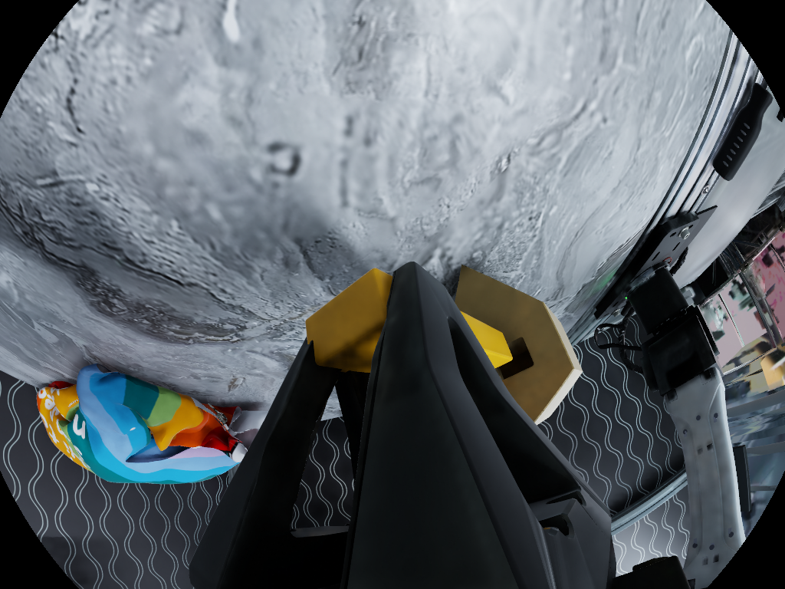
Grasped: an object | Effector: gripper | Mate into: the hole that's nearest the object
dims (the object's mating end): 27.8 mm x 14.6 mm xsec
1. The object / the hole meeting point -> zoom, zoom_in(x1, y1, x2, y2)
zoom_in(300, 230, 590, 520)
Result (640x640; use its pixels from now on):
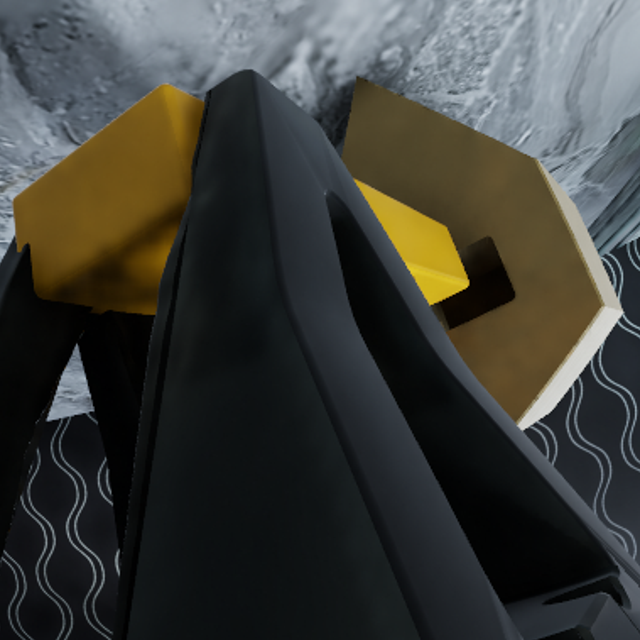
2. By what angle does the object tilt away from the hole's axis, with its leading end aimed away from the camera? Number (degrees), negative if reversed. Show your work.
If it were straight, the object would be seen about 23° from end-on
It's seen about 23° from end-on
Its rear end leans 23 - 23 = 0°
Answer: 0
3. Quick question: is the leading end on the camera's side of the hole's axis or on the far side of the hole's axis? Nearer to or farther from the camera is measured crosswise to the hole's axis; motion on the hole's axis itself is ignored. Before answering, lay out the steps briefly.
Leading end at [403, 282], hole at [448, 293]
Gap along the axis ≈ 11.9 mm
Pushed straight in, it lands at [423, 286]
Its miss has a component of 25.9 px away from the camera
Scale that way ≈ 4.0 px/mm
Offset = 25.9 / 4.0 = 6.5 mm
Answer: far side
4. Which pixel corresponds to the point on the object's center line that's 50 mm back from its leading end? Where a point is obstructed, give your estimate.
[279, 252]
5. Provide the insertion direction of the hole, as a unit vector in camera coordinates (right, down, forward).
[0.64, 0.25, 0.72]
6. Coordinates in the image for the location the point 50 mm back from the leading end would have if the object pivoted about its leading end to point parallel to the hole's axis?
[275, 257]
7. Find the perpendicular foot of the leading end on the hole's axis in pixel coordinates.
[430, 290]
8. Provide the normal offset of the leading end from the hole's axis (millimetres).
6.5 mm
